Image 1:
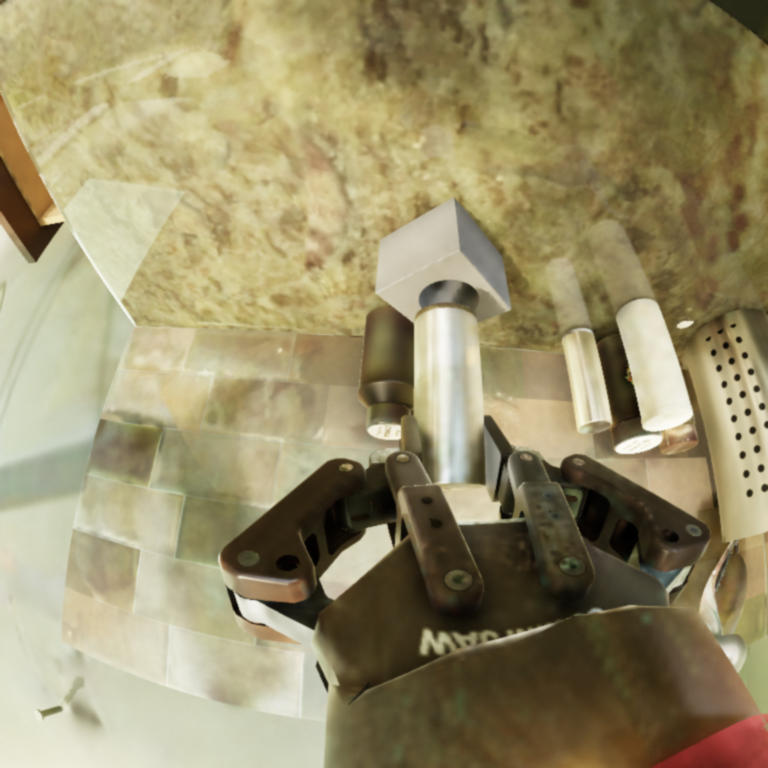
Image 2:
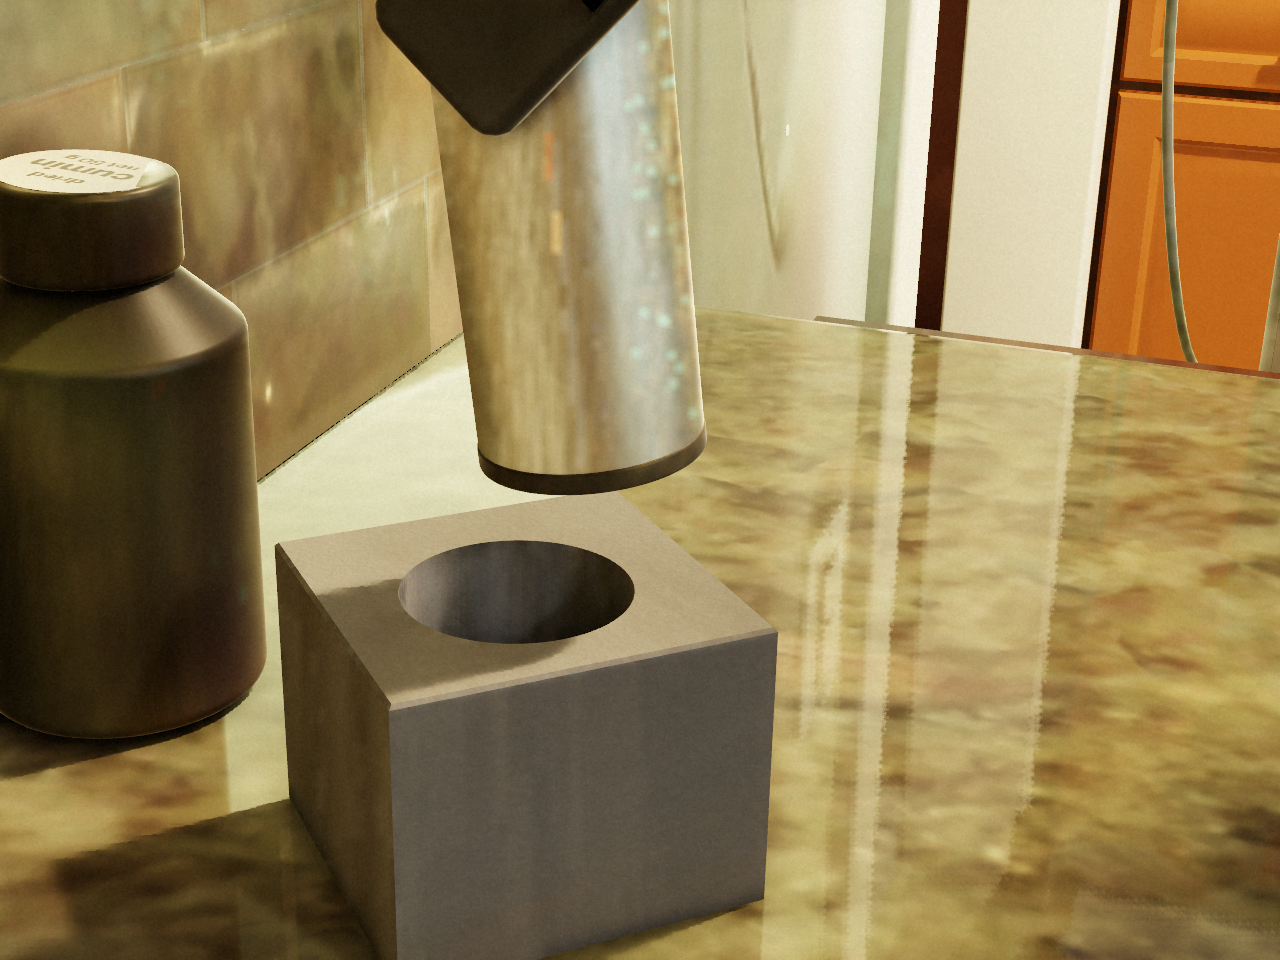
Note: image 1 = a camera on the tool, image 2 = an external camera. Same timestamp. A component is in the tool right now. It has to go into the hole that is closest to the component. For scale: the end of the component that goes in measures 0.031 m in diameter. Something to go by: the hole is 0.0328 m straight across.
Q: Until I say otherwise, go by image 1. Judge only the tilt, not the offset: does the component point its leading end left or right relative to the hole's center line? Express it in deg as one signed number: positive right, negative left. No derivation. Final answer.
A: -1
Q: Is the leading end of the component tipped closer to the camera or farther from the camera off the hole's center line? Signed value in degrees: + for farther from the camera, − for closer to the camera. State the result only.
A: -7
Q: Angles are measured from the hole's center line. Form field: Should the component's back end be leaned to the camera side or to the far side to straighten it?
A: The back end should be leaned 7° to the camera side.
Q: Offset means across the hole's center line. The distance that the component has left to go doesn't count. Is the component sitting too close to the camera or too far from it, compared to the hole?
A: Too close
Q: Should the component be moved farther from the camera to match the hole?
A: Yes
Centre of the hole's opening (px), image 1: (449, 300)
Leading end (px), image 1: (445, 319)
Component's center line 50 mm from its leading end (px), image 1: (448, 419)
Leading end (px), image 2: (593, 451)
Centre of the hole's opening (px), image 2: (516, 589)
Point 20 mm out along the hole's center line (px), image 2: (516, 455)
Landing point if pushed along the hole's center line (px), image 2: (591, 587)
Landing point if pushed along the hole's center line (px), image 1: (444, 288)
